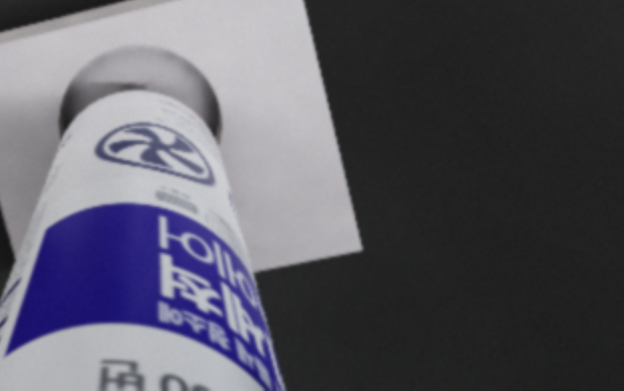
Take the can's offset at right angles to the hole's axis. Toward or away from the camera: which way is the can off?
Away from the camera
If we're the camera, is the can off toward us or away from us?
away from us
